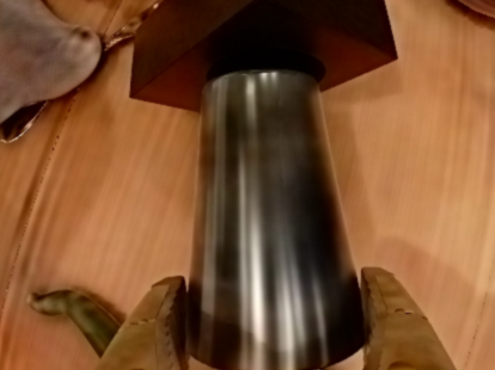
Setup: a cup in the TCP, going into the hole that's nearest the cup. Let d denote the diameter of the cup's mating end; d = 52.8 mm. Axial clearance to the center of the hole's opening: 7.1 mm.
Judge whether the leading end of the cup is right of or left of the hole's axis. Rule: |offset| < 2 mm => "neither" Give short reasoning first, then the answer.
Leading end at [259, 83], hole at [266, 77]
Gap along the axis ≈ 7.1 mm
Pushed straight in, it lands at [259, 68]
Its miss has a component of 6.5 px left
Scale that way ≈ 2.29 px/mm
Offset = 6.5 / 2.29 = 2.8 mm
Final answer: Left

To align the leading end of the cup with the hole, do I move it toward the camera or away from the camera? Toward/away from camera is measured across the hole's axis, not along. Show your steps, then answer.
Leading end at [259, 83], hole at [266, 77]
Gap along the axis ≈ 7.1 mm
Pushed straight in, it lands at [259, 68]
Its miss has a component of 9.3 px toward the camera
Scale that way ≈ 0.93 px/mm
Offset = 9.3 / 0.93 = 10.0 mm
Final answer: Away

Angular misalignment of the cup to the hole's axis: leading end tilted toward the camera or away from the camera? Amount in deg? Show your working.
If it were straight, the cup would be seen about 67° from end-on
It's seen about 75° from end-on
Its tail end leans 75 - 67 = 8° away from the camera, so its leading end points toward the camera
Final answer: 8° toward

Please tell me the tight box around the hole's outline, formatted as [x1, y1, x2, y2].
[206, 49, 325, 98]

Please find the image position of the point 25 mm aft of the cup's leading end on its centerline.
[263, 143]

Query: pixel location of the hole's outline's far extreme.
[267, 98]

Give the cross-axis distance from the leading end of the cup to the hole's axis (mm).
10.4
